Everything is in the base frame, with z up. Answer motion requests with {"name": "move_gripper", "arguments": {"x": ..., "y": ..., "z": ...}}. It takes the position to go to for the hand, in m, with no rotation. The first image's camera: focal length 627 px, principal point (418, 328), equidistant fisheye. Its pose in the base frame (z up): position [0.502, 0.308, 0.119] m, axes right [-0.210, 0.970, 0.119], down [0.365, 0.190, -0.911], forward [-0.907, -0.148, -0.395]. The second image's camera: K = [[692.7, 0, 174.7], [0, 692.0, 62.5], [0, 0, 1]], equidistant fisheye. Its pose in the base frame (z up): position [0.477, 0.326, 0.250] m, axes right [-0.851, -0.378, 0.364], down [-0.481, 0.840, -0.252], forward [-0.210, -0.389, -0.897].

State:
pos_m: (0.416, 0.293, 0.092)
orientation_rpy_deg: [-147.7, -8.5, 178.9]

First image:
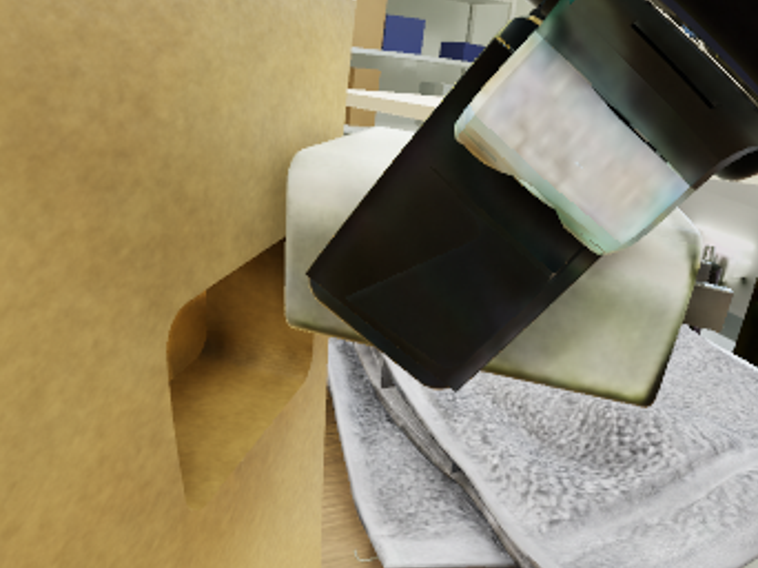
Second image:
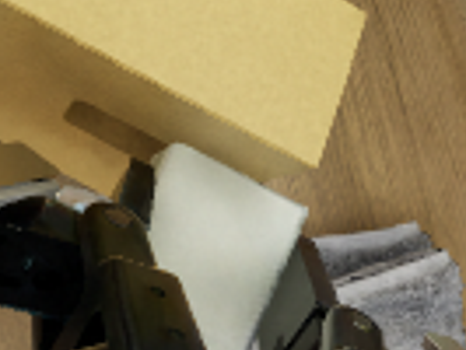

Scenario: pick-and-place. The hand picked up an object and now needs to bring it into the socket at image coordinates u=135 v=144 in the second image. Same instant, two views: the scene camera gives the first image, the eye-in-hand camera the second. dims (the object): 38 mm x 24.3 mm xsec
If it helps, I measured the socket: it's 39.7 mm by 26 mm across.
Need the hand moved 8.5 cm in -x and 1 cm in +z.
{"name": "move_gripper", "arguments": {"x": 0.331, "y": 0.293, "z": 0.102}}
